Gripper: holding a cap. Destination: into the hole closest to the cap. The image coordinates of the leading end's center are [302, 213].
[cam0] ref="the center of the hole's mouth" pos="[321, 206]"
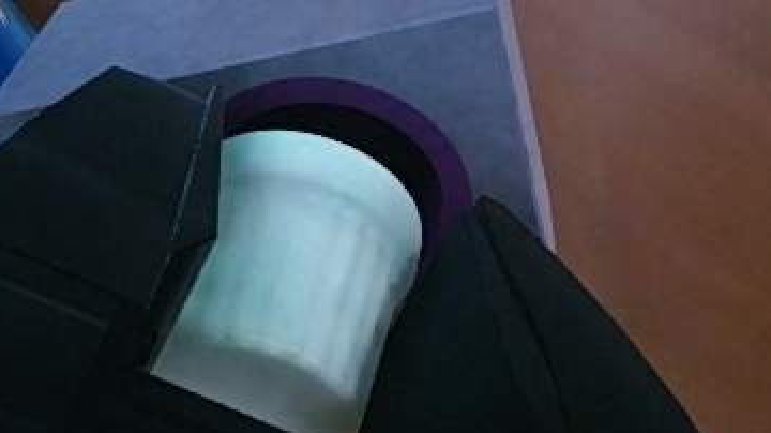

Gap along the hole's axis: 5 mm
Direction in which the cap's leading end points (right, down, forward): [0.24, -0.72, 0.66]
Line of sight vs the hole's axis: 38°

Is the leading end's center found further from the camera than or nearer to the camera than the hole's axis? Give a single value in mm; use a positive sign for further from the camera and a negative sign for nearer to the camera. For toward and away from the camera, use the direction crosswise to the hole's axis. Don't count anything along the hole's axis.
-3

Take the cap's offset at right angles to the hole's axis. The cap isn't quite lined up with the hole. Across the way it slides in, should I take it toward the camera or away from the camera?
away
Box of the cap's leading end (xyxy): [186, 124, 422, 288]
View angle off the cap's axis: 50°

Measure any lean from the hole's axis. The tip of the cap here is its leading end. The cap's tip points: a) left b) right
b

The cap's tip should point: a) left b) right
a

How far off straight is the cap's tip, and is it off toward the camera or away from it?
11°, toward the camera
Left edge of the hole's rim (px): [203, 183]
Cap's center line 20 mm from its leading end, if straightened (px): [274, 347]
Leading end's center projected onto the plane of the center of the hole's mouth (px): [308, 184]
